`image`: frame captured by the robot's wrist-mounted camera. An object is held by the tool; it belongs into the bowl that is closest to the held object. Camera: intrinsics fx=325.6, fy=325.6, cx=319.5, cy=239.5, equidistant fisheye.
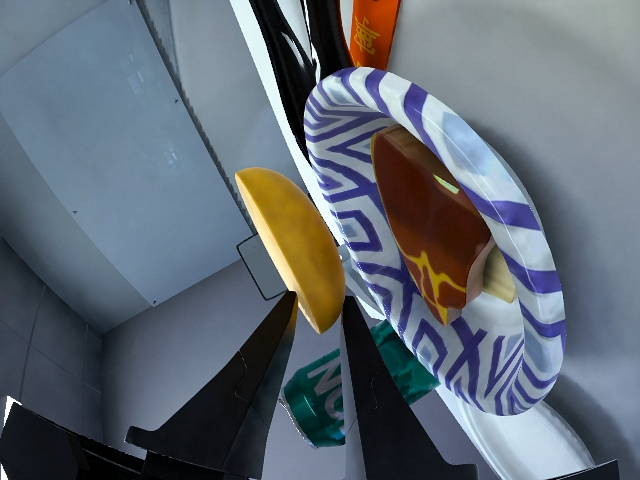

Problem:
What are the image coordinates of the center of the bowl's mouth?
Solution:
(398, 264)
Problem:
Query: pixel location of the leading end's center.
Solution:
(323, 231)
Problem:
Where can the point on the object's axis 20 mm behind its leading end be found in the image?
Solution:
(280, 253)
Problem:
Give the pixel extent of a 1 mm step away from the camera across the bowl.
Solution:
0.8
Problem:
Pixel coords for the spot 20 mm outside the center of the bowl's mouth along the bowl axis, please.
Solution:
(356, 289)
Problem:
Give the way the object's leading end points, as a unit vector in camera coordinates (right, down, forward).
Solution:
[0.86, -0.46, 0.21]
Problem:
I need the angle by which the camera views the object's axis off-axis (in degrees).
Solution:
77°
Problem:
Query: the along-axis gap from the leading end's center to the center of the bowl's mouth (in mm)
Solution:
18.5 mm
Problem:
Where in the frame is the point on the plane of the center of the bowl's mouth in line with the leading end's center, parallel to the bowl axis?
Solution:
(361, 210)
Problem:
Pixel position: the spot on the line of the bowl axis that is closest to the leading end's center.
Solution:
(359, 287)
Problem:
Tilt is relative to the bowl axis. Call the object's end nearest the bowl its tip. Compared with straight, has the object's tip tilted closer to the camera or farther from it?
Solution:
Farther from the camera.
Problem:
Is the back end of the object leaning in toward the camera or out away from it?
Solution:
toward
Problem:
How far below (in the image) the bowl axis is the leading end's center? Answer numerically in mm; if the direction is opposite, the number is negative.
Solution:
-26.6
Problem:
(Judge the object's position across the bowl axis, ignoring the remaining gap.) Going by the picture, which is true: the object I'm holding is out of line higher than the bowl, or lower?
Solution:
higher
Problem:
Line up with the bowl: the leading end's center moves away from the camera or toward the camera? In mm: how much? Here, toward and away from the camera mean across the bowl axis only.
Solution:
toward, 7.9 mm
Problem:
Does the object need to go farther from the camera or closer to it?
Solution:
Closer to the camera, by 7.9 mm.
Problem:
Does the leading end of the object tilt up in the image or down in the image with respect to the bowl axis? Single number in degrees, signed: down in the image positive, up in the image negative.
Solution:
0
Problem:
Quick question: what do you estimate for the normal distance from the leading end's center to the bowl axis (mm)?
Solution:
27.8 mm
